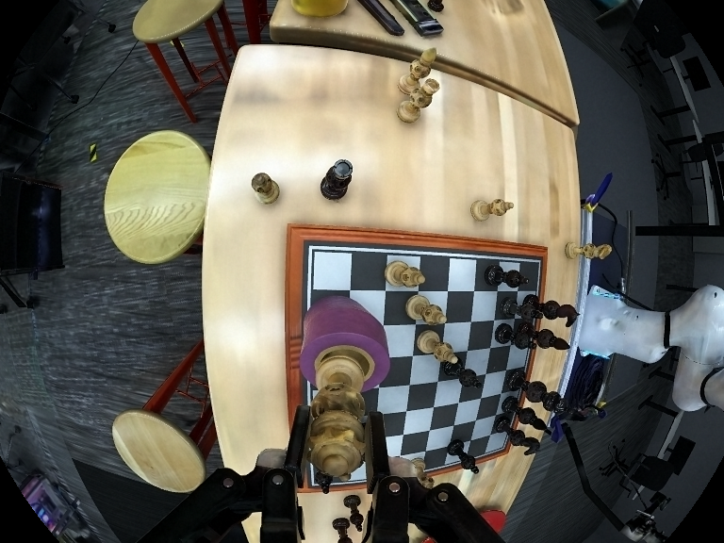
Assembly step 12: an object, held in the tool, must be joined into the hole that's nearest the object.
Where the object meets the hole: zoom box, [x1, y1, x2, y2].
[210, 223, 530, 543]
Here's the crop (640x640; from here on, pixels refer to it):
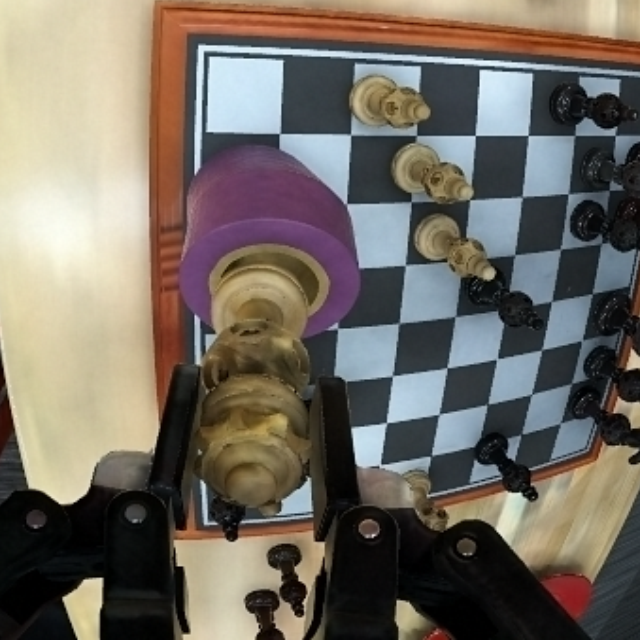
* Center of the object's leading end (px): (259, 307)
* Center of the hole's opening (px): (269, 288)
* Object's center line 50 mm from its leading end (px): (260, 366)
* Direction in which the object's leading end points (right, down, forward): [-0.08, 0.01, 1.00]
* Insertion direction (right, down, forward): [-0.03, -0.46, 0.89]
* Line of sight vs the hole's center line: 47°
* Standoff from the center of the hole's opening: 19 mm
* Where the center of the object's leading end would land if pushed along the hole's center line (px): (260, 272)
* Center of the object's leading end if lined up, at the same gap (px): (268, 322)

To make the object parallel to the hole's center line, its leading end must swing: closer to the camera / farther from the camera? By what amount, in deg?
Closer, 28°

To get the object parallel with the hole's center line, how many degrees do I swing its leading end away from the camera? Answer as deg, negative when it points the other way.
-28

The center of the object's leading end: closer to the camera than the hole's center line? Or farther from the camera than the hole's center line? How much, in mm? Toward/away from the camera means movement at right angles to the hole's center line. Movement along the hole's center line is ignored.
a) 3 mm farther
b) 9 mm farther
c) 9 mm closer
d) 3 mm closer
c

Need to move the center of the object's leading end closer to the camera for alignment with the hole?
No

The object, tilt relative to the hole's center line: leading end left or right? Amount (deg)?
Left, 1°
